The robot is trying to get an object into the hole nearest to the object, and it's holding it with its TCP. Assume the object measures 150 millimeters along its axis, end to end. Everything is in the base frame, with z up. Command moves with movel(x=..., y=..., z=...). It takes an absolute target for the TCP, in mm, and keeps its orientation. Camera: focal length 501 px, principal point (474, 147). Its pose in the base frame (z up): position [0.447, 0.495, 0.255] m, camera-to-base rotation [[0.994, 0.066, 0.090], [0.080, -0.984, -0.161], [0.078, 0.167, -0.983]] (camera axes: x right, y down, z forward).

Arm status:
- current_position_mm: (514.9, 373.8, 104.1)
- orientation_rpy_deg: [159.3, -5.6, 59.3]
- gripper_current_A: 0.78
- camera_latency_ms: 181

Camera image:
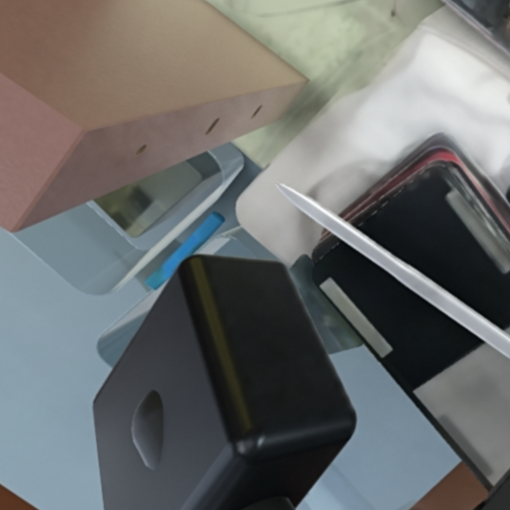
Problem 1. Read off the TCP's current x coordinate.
514.9 mm
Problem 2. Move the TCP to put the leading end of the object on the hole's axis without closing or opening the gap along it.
movel(x=516.4, y=375.9, z=103.1)
